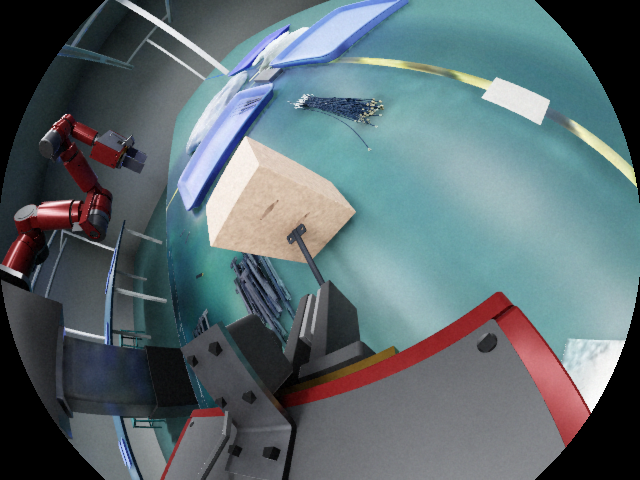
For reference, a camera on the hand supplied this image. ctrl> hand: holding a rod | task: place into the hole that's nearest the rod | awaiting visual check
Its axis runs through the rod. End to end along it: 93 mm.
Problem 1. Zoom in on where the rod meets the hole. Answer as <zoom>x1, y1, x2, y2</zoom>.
<zoom>250, 200, 370, 320</zoom>
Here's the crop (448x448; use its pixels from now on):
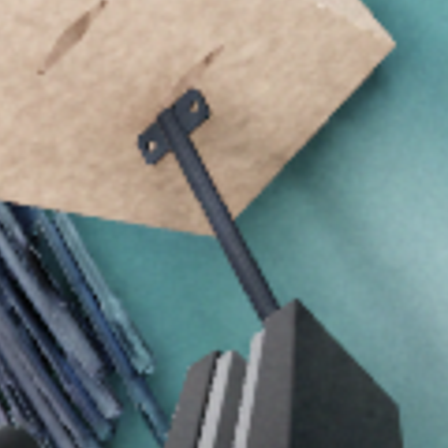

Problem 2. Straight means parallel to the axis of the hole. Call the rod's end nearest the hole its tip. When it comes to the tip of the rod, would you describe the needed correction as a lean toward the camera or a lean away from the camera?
Away

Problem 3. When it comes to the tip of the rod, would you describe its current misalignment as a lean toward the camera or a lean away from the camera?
Toward
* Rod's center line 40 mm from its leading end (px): (252,280)
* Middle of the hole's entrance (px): (190,77)
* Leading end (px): (164,112)
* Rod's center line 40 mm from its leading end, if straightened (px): (246,266)
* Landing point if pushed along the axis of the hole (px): (159,102)
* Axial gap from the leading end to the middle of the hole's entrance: 0.003 m

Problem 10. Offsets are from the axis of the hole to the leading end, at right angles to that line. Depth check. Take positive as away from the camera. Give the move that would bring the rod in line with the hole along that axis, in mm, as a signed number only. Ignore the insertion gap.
-2

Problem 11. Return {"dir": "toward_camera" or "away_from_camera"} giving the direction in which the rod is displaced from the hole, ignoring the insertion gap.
{"dir": "away_from_camera"}
